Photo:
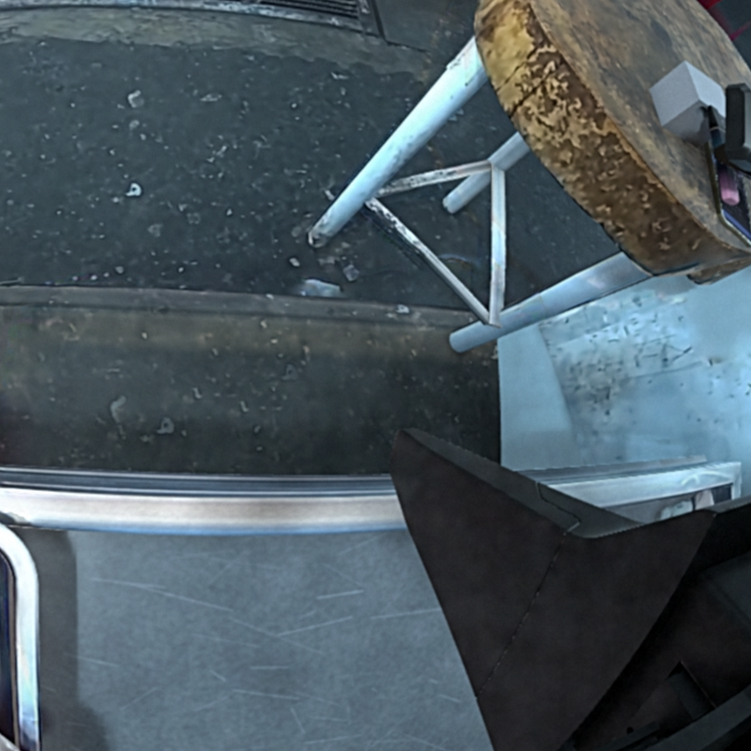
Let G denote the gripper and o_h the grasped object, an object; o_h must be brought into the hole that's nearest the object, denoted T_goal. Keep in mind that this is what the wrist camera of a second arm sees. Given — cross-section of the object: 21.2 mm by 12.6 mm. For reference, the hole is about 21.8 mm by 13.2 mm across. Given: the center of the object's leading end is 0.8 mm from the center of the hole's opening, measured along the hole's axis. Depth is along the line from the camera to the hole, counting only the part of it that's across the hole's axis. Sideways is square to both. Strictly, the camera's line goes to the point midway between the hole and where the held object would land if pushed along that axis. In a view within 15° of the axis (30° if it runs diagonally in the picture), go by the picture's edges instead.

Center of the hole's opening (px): (703, 112)
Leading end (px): (712, 107)
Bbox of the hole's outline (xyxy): [694, 106, 711, 118]
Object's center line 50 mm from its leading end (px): (722, 153)
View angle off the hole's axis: 57°
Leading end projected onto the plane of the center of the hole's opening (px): (712, 107)
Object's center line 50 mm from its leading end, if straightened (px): (726, 151)
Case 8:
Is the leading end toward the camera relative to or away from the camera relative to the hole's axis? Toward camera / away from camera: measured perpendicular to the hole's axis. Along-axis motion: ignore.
Toward
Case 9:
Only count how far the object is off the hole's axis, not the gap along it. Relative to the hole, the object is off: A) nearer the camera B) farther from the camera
A
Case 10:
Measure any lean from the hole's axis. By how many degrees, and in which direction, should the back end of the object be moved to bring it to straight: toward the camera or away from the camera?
4°, toward the camera
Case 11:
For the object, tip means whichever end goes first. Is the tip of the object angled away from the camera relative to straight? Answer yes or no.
no
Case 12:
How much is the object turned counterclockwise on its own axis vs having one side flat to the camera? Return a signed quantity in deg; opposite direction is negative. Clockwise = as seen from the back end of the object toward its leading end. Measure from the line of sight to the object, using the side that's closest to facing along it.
30
